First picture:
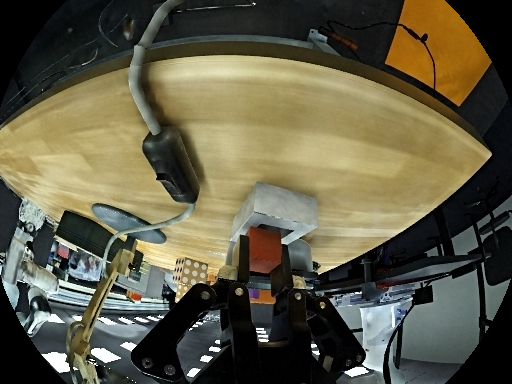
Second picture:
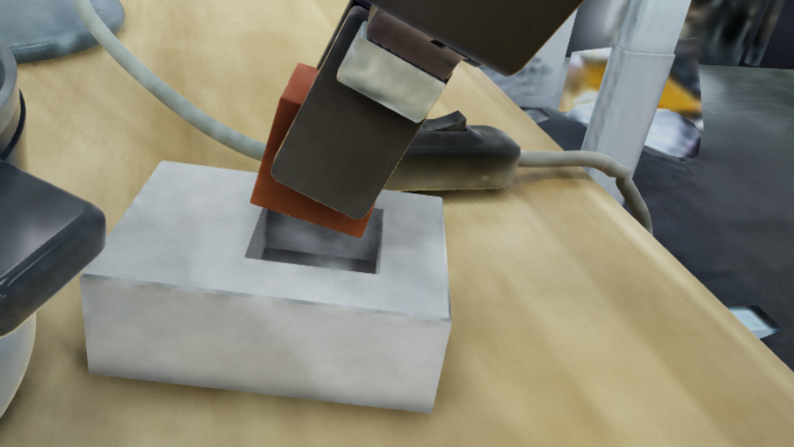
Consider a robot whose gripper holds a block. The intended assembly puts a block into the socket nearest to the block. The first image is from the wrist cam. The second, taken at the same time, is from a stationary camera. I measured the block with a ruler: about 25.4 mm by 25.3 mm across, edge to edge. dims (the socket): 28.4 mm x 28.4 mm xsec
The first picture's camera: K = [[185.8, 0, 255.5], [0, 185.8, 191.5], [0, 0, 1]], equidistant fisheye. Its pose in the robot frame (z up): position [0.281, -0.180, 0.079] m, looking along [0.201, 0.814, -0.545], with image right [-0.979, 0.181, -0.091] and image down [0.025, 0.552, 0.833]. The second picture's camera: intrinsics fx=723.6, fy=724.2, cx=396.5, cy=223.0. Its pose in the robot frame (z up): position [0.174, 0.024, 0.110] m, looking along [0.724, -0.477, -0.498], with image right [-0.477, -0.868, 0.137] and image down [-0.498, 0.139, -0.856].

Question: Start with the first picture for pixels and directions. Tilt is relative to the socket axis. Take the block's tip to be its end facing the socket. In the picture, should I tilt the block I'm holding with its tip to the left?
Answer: No
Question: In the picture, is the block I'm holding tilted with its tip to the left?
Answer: Yes
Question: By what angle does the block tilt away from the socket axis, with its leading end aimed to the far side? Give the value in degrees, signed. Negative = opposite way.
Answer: +12
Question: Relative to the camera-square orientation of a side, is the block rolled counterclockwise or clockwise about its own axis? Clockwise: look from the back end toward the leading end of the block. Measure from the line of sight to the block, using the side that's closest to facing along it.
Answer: clockwise
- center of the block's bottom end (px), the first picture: (260, 237)
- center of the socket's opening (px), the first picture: (271, 233)
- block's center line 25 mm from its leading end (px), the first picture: (259, 265)
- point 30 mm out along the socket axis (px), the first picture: (268, 269)
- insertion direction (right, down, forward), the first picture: [0.09, -0.83, 0.55]
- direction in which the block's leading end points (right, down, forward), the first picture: [0.05, -0.71, 0.70]
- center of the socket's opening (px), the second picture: (319, 231)
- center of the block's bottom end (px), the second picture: (312, 196)
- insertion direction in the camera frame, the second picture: [-0.14, 0.86, 0.50]
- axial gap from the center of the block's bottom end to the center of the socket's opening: 4.4 mm
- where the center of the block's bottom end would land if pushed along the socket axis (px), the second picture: (311, 212)
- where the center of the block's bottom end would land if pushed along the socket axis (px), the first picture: (260, 232)
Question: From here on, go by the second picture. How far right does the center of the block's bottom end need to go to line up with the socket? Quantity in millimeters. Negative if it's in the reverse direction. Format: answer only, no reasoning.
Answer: +2.3
